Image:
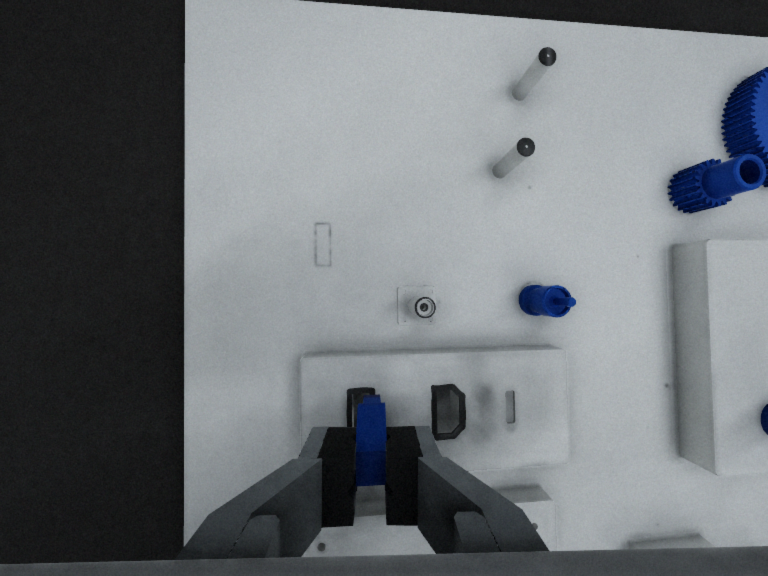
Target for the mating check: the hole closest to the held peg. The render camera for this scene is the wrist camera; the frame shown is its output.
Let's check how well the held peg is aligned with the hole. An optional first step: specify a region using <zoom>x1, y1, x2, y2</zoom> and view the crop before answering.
<zoom>290, 330, 450, 490</zoom>
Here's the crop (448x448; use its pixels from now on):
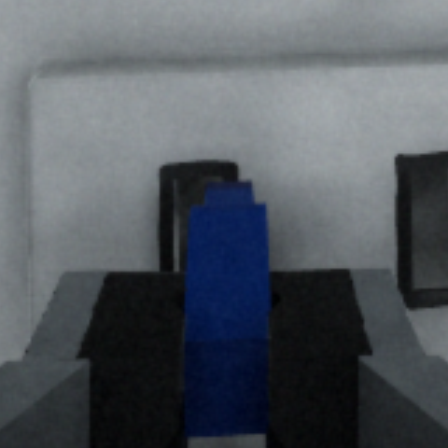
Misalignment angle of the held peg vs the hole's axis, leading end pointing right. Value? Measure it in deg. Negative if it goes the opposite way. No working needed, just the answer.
2
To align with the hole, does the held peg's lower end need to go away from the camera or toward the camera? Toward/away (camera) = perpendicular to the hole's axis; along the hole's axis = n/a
Away
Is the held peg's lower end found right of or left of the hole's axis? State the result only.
Right
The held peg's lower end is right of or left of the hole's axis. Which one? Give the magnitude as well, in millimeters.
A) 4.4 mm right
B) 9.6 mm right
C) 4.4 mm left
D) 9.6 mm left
A
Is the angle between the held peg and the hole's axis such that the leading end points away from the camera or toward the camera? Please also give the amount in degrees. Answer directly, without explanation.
Toward, 1°
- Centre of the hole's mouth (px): (199, 243)
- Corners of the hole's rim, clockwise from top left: (173, 178), (224, 175), (225, 308), (174, 311)
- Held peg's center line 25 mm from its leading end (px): (229, 378)
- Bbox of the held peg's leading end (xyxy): [205, 180, 255, 314]
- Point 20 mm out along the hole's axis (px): (196, 329)
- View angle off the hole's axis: 27°
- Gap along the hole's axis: 5.7 mm
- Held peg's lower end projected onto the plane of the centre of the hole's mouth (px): (229, 227)
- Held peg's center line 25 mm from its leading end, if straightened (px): (238, 372)
